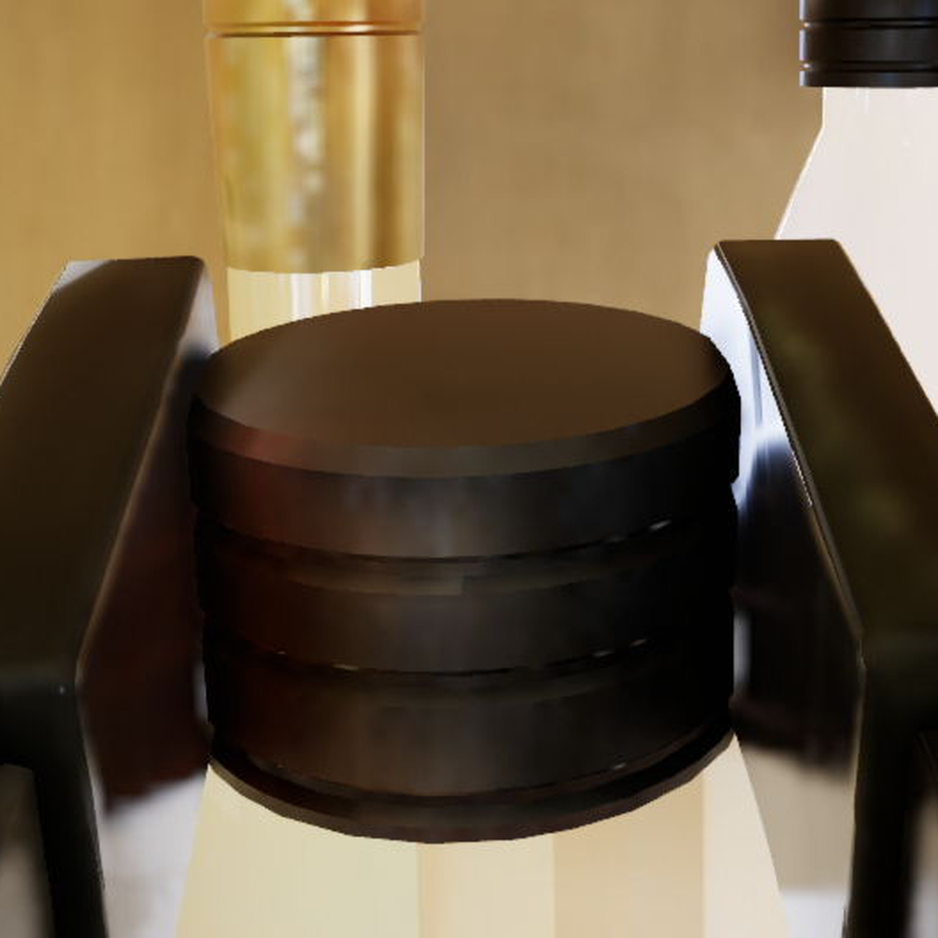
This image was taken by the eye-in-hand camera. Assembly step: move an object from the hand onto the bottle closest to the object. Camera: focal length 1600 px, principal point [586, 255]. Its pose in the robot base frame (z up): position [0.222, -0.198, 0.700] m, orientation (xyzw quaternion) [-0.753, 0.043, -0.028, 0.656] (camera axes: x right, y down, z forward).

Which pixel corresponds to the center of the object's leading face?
[473, 692]

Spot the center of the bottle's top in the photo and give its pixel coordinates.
[641, 782]

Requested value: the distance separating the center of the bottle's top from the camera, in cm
9.3 cm

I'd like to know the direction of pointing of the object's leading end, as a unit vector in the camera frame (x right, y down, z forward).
[0.01, 0.98, 0.21]

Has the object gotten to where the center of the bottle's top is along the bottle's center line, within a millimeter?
No

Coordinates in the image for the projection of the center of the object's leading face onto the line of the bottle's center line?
[640, 688]

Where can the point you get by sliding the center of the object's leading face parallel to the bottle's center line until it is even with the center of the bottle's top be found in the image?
[476, 786]

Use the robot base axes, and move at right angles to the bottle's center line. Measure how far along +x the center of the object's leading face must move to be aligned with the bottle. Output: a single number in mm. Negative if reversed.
9.1

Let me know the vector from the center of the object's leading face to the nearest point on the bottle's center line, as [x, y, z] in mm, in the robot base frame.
[9.1, -0.7, 0.0]

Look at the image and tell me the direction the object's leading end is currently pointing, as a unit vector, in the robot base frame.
[0.01, 0.07, -1.00]

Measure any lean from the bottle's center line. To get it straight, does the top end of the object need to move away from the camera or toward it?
Away

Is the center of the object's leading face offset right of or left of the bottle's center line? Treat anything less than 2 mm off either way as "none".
Left
